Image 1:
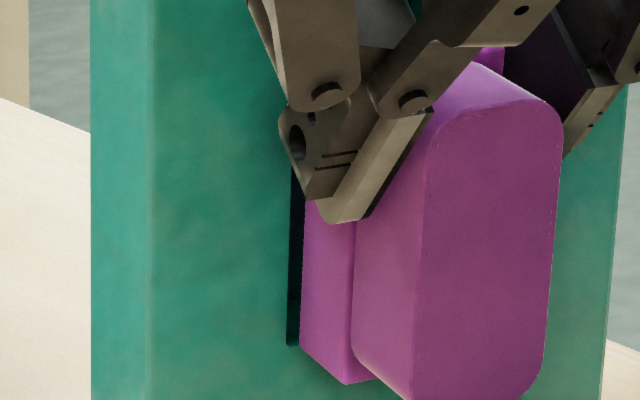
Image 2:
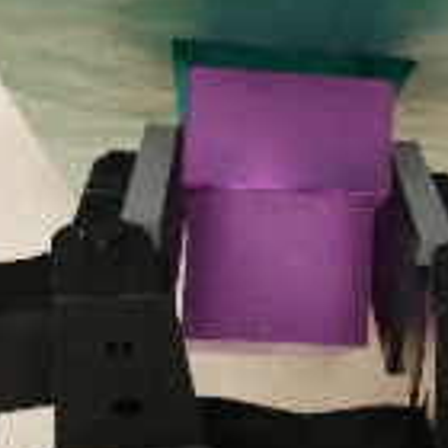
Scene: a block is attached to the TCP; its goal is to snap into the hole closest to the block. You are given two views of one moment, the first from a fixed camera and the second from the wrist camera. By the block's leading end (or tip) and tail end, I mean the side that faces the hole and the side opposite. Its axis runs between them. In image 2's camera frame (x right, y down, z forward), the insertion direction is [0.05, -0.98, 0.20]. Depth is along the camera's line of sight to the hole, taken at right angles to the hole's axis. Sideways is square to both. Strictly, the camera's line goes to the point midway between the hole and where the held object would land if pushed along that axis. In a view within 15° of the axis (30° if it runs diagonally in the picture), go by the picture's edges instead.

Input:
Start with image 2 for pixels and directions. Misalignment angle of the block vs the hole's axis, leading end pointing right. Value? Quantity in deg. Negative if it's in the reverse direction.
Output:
-1
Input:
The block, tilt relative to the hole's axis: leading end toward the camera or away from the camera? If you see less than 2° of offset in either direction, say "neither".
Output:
neither
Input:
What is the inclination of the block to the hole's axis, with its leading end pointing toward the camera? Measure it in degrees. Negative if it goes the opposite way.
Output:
1
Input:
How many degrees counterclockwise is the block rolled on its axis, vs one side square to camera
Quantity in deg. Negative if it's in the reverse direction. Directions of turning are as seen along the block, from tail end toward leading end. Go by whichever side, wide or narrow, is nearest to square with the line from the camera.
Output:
-3
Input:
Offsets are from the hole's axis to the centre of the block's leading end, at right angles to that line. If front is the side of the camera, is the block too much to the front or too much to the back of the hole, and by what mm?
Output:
Too much to the back, 2.8 mm.
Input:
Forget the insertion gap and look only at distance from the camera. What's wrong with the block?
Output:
Too far from the camera.
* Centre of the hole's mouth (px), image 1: (374, 168)
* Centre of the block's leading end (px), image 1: (376, 184)
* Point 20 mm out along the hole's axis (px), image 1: (427, 204)
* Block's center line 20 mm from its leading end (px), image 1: (430, 223)
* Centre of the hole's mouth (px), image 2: (279, 116)
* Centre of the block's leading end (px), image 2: (277, 126)
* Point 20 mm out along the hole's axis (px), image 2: (272, 229)
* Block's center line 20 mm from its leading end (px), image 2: (271, 238)
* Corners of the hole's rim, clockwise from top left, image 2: (171, 37), (419, 59), (351, 169), (180, 156)
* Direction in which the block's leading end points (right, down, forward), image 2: [0.04, -0.98, 0.17]
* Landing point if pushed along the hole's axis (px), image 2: (277, 120)
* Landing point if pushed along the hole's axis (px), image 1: (373, 182)
